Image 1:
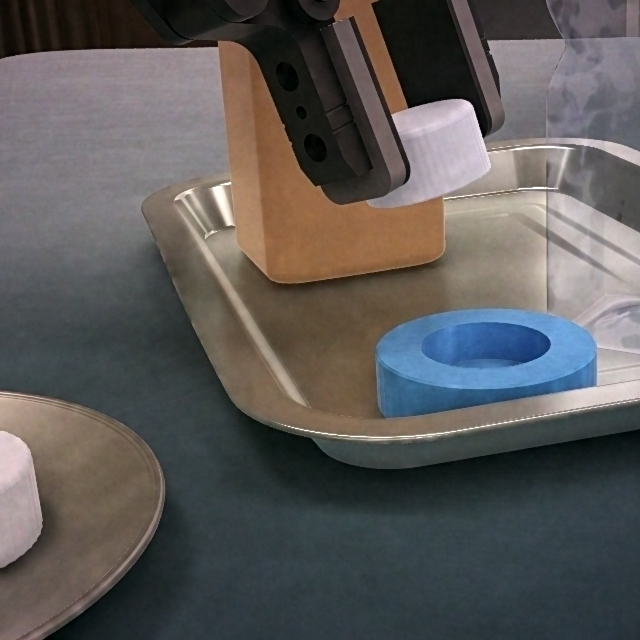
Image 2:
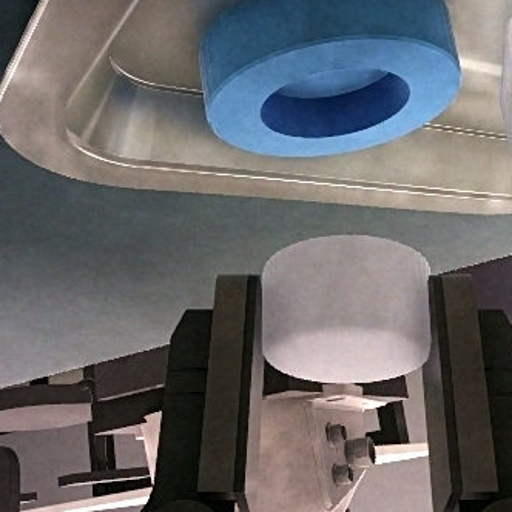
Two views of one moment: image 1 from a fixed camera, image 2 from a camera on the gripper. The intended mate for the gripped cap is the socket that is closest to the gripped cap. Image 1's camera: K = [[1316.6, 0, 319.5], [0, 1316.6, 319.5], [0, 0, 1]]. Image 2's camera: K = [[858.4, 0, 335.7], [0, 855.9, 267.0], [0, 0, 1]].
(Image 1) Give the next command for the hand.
Swing the gripped cap's tail end 14° right, pivoting on its leading end. Shift the gripped cap 12 mm right and 4 mm closer to the camera. Then push it straight in.
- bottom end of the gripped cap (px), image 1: (428,184)
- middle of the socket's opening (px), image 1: (484,344)
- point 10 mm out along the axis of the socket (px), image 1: (484,303)
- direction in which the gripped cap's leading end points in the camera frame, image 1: [0.30, 0.91, 0.29]
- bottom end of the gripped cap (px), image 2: (346,273)
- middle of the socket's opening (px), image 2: (335,105)
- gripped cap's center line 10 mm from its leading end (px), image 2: (347,326)
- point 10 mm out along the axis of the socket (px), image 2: (343,151)
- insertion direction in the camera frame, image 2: [-0.15, -0.96, 0.25]
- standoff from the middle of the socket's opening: 38 mm
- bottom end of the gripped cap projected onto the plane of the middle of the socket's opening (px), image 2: (315,80)
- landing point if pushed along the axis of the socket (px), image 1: (434,339)
